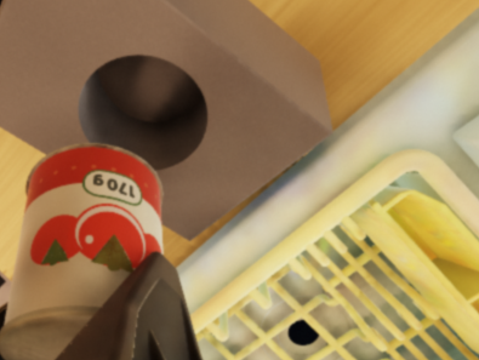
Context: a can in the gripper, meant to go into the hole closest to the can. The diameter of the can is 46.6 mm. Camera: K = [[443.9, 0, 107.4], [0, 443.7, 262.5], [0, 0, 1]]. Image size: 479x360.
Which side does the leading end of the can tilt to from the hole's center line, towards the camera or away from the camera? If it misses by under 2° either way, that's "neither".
neither
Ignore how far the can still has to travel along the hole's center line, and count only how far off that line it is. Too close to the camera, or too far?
Too far.
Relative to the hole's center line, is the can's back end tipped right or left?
right
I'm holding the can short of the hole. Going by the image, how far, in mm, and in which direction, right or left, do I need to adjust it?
8.2 mm, right
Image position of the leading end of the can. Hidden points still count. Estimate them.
[94, 197]
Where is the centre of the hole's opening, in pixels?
[141, 119]
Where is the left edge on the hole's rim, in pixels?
[78, 100]
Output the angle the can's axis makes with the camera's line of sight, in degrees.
47
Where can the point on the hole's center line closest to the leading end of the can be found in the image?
[125, 180]
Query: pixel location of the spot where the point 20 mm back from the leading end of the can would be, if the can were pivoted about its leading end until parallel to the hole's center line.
[80, 240]
